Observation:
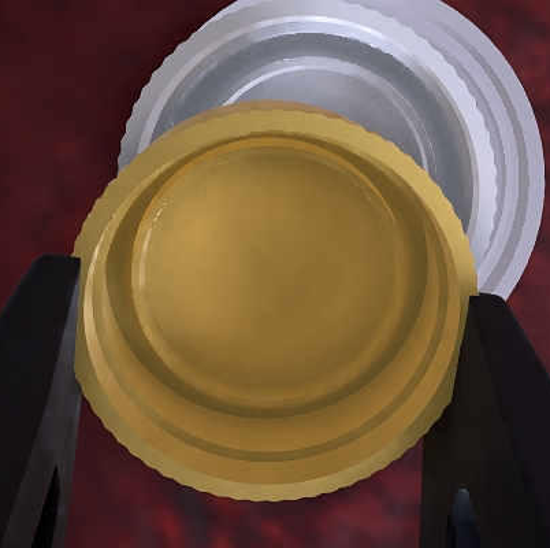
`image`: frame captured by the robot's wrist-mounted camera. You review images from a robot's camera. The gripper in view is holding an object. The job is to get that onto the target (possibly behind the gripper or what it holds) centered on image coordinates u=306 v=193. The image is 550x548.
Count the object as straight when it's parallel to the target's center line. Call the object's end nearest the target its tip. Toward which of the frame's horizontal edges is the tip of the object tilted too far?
Toward the top edge
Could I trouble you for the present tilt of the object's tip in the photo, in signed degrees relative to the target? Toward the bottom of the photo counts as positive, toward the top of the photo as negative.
-8°
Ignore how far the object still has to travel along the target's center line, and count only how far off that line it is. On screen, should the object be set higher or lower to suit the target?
higher
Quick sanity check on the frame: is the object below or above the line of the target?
Below
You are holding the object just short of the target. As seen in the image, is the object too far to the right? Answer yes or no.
No
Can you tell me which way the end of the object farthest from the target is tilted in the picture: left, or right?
Right
